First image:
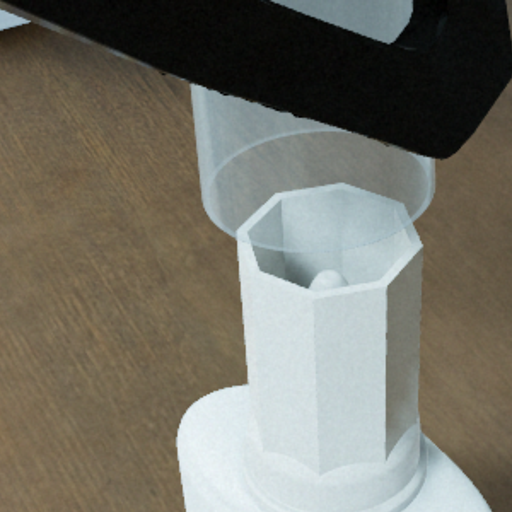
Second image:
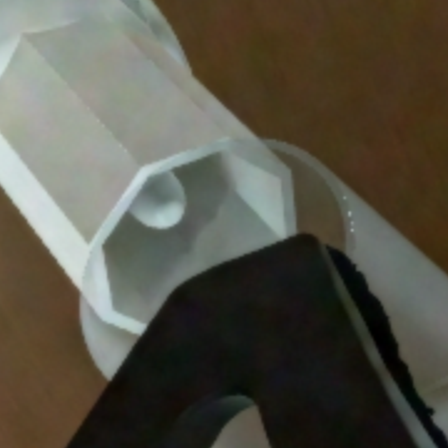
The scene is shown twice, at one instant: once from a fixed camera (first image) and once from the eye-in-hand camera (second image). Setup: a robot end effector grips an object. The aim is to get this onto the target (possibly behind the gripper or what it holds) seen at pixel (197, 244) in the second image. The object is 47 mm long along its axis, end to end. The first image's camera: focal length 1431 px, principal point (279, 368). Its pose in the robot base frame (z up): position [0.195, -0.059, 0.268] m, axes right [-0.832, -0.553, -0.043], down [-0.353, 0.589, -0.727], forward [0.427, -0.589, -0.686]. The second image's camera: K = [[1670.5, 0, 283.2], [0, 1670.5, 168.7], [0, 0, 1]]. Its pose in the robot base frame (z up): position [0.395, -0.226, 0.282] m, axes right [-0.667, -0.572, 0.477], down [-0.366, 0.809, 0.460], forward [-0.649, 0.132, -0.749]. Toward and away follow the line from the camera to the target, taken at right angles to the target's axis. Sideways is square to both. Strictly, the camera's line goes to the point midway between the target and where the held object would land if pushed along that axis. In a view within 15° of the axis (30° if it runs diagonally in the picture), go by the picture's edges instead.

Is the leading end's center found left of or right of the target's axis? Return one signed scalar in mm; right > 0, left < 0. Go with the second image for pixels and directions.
0
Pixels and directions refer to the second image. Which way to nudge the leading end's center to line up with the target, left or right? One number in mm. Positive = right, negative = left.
0
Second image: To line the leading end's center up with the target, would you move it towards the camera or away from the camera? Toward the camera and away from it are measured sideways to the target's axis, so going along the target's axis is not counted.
away
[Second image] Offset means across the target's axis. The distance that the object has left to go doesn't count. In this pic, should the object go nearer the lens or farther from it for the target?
Farther
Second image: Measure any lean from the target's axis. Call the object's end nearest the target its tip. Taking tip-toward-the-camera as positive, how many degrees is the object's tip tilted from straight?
-4 degrees
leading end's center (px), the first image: (318, 187)
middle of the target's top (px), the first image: (328, 238)
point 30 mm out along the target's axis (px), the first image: (323, 47)
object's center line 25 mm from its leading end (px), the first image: (306, 15)
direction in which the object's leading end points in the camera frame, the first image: [0.07, 0.77, 0.63]
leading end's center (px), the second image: (221, 276)
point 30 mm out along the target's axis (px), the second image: (335, 399)
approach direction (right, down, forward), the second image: [-0.48, -0.46, 0.75]
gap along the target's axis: 8 mm
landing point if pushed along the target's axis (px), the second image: (188, 238)
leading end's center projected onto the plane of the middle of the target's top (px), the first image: (319, 234)
